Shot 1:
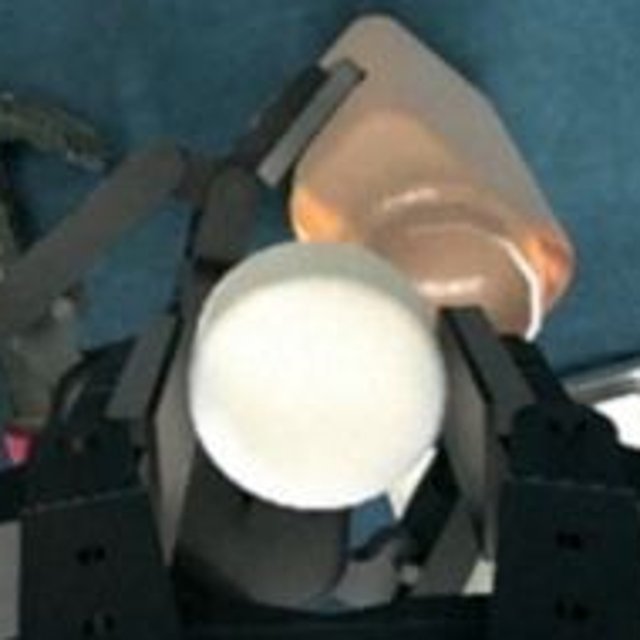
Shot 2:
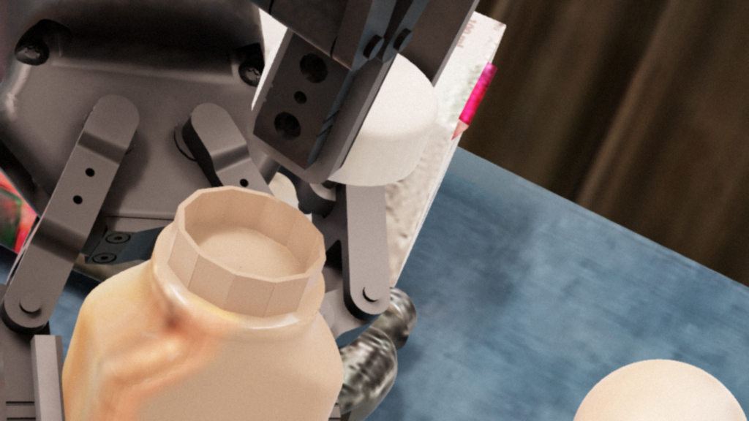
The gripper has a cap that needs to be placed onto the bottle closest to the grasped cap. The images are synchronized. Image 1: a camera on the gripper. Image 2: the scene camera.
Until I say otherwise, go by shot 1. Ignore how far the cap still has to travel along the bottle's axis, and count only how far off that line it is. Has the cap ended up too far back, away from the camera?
No
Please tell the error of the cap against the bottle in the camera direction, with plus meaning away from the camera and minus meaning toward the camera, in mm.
-4 mm
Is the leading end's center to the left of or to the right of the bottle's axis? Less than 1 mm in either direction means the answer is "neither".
left
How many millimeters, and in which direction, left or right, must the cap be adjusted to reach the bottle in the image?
24 mm, right
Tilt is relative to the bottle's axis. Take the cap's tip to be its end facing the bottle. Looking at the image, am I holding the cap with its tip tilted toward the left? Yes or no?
Yes
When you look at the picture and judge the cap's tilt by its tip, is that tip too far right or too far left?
The tip is too far left.
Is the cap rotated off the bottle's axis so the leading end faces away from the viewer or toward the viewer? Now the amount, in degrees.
1° away
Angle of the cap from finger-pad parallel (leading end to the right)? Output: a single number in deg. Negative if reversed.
0
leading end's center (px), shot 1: (315, 350)
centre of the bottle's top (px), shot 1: (446, 308)
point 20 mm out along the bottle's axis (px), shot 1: (459, 363)
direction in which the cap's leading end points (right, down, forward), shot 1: [0.01, -0.27, 0.96]
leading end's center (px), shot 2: (336, 131)
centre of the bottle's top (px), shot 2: (252, 232)
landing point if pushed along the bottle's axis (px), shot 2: (310, 198)
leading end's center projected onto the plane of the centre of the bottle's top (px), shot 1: (318, 298)
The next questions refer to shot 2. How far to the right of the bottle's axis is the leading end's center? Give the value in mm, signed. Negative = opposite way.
10
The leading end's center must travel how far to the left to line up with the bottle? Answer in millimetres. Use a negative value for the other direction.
10
